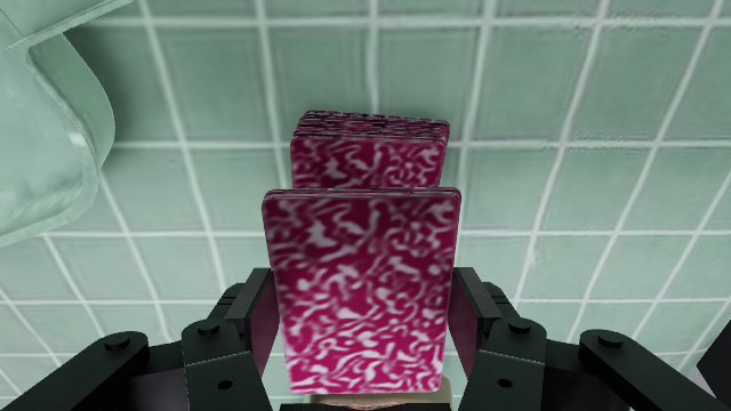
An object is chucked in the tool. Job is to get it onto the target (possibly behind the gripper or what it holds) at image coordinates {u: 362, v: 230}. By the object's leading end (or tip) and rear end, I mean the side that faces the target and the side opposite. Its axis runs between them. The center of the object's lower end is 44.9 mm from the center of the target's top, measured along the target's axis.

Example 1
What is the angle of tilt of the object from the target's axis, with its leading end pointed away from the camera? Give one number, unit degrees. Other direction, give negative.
+6
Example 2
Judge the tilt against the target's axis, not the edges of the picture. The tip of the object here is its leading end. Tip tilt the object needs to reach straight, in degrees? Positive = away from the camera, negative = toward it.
-6°
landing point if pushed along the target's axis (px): (363, 217)
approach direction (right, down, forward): [-0.01, -0.62, 0.79]
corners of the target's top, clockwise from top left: (287, 136), (447, 141), (418, 301), (298, 298)
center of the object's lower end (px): (364, 302)
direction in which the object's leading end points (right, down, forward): [-0.01, -0.53, 0.85]
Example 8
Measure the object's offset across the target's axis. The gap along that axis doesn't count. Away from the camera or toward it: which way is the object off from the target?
toward
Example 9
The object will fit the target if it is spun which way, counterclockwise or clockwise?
clockwise
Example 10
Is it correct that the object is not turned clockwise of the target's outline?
Yes
